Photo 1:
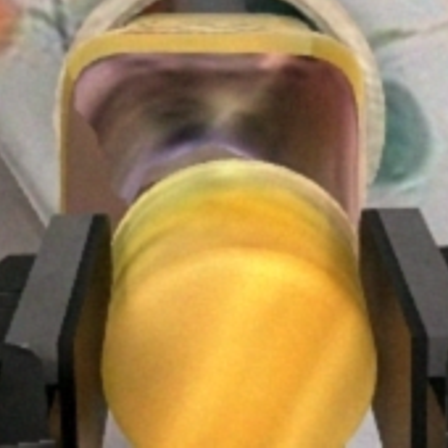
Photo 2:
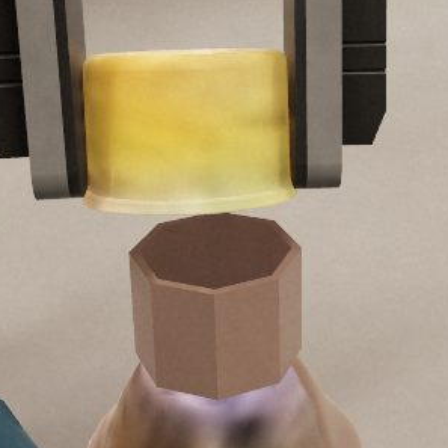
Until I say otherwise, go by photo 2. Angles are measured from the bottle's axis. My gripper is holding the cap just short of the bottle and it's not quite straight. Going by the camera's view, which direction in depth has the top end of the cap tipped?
Away from the camera

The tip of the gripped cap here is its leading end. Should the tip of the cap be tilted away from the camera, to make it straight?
Yes

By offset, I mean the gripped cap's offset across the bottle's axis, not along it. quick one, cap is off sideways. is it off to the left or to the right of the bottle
to the left
